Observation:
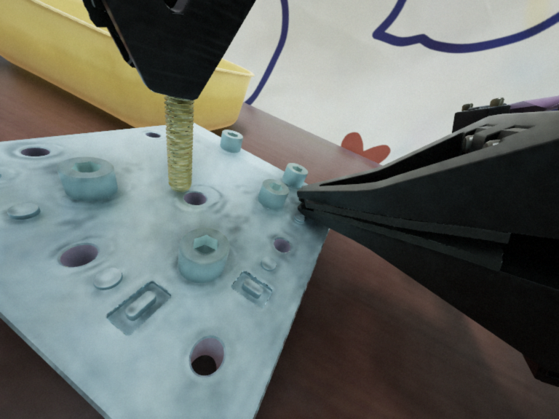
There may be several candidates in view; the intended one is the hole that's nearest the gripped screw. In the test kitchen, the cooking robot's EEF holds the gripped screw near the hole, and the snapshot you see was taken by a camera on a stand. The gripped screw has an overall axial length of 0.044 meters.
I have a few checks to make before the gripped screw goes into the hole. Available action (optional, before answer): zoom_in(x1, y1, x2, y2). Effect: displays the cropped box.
zoom_in(110, 100, 220, 210)
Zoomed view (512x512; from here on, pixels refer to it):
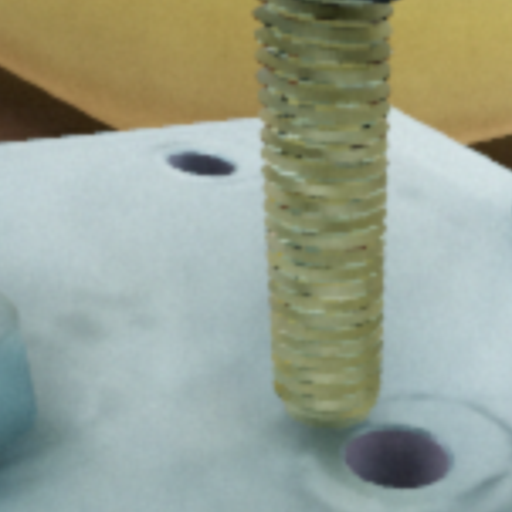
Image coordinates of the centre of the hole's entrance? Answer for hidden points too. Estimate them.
[398, 455]
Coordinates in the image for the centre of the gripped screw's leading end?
[331, 409]
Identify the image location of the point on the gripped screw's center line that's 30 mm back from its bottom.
[327, 23]
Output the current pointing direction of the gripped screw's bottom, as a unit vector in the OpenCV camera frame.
[-0.29, 0.75, 0.59]
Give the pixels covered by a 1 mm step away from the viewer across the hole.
7.3
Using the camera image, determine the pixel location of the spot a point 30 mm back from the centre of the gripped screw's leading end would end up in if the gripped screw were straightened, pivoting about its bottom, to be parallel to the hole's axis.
[346, 27]
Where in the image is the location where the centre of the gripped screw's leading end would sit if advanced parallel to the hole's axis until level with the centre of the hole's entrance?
[330, 424]
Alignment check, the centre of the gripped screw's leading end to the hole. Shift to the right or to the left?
right
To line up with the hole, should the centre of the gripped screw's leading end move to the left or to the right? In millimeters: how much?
right, 5 mm
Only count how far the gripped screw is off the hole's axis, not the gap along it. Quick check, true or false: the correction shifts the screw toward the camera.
True
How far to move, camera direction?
3 mm toward the camera.
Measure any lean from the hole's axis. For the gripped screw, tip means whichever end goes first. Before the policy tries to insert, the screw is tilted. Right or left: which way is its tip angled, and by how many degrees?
Right, 2 degrees
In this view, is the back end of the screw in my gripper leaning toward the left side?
Yes
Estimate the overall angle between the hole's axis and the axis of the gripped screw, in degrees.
2°
